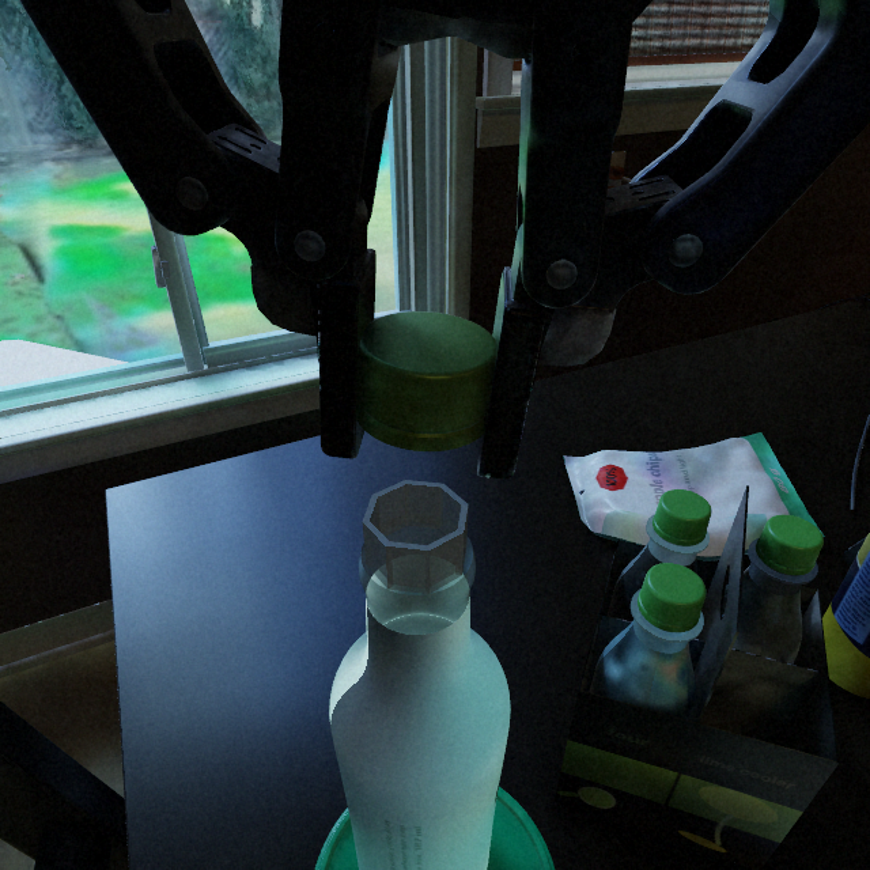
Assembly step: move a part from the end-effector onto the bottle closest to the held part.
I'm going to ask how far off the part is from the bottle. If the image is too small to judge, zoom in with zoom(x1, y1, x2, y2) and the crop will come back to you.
zoom(210, 290, 600, 680)
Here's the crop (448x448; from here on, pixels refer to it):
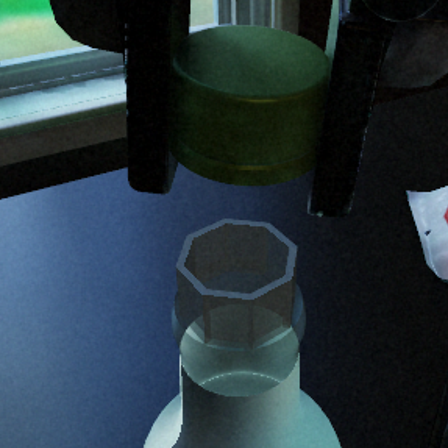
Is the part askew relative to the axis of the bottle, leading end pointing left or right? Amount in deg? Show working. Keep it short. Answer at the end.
Leading end at (245, 139)
10 mm back along its center line: (249, 89)
If it were straight, that would be at (244, 89)
The difference has a component of 4.8 px right
At about 5.98 px/mm, that's 4.8 / 5.98 = 0.8 mm
Its top leans asin(0.8 / 10) = 5° that way, so its leading end points left
Answer: Left, 5 degrees
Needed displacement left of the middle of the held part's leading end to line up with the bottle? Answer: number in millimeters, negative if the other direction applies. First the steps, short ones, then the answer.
Leading end at (245, 139), bottle at (237, 256)
Gap along the axis ≈ 19.3 mm
Pushed straight on, it lands at (246, 225)
Its miss has a component of 8.8 px right
Scale that way ≈ 5.39 px/mm
Offset = 8.8 / 5.39 = 1.6 mm
Answer: 1.6
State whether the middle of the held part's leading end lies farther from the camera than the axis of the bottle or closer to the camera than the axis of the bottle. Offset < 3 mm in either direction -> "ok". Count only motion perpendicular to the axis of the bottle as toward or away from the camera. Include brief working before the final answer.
Leading end at (245, 139), bottle at (237, 256)
Gap along the axis ≈ 19.3 mm
Pushed straight on, it lands at (246, 225)
Its miss has a component of 30.7 px farther from the camera
Scale that way ≈ 3.51 px/mm
Offset = 30.7 / 3.51 = 8.7 mm
Answer: Farther
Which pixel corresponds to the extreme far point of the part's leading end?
(244, 100)
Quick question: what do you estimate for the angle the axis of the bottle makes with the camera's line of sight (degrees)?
48 degrees
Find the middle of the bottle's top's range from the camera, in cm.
13.0 cm
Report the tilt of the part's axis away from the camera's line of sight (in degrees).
57 degrees
